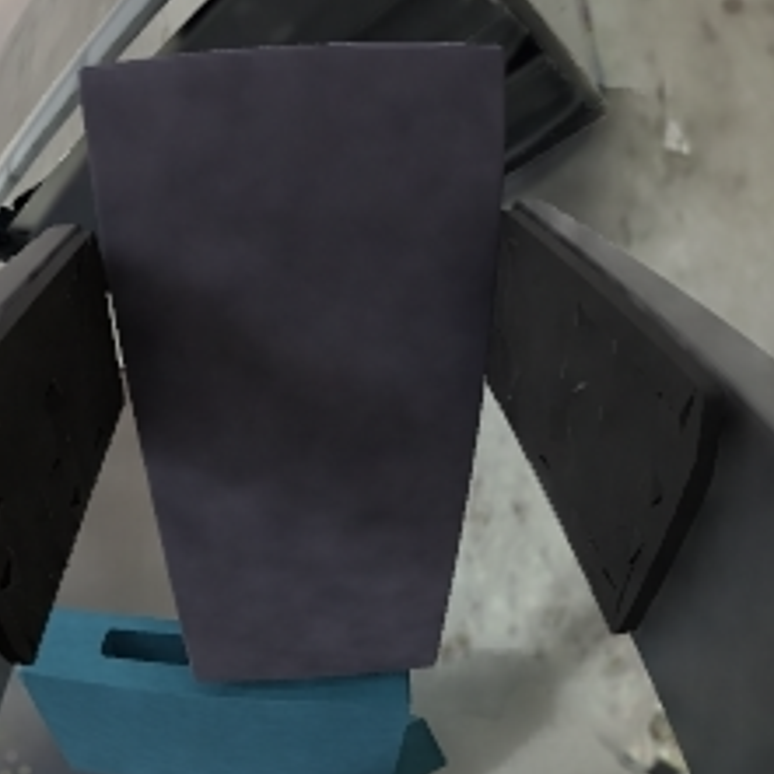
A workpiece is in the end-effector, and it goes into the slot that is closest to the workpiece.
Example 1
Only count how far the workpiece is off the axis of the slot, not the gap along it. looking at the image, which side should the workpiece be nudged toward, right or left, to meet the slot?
left
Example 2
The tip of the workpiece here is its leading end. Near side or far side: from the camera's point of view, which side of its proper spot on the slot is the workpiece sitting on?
Near side
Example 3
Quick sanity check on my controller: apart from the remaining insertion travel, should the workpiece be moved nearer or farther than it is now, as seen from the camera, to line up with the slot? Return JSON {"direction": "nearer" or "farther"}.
{"direction": "farther"}
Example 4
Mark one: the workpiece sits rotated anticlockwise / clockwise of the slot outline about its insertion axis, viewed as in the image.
anticlockwise
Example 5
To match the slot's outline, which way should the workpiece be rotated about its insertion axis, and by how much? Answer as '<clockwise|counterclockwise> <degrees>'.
clockwise 6
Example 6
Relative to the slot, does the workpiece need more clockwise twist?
Yes.
